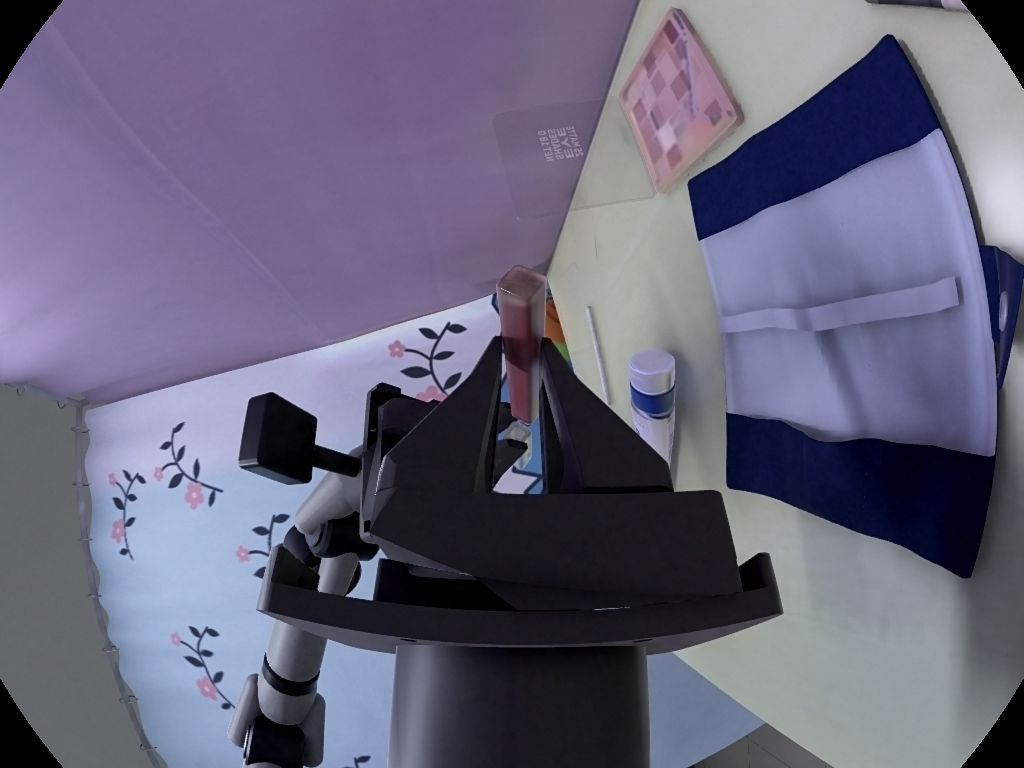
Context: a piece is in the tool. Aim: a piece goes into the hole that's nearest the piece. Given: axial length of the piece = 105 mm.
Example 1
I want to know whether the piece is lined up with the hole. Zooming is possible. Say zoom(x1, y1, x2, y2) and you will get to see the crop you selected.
zoom(480, 380, 580, 480)
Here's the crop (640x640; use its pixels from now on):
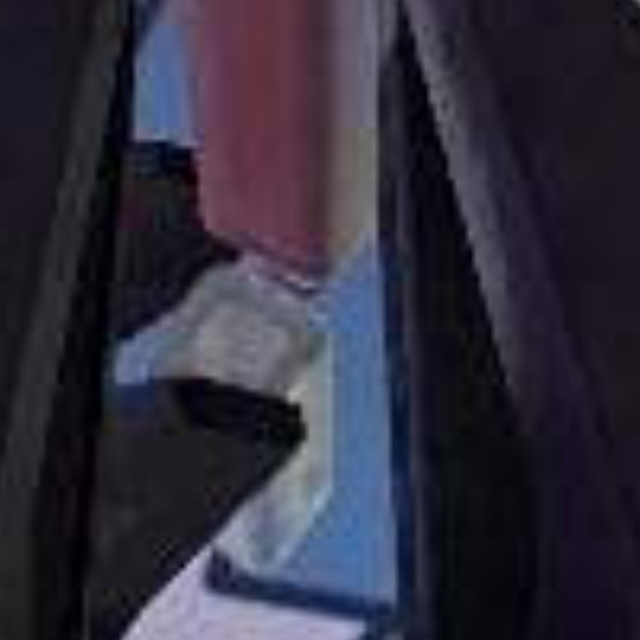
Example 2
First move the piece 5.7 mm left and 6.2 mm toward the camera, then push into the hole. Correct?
Yes. It's already straight, so go ahead.
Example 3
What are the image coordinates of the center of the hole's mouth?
(237, 346)
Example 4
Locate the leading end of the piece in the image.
(302, 257)
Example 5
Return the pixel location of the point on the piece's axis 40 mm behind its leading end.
(292, 28)
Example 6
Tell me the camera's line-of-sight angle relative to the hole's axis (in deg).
21 deg
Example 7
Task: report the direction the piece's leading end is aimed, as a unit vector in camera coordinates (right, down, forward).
[0.05, 0.47, 0.88]
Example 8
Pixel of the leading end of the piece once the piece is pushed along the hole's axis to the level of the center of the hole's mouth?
(303, 272)
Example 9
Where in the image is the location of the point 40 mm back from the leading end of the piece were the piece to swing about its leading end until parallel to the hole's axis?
(294, 21)
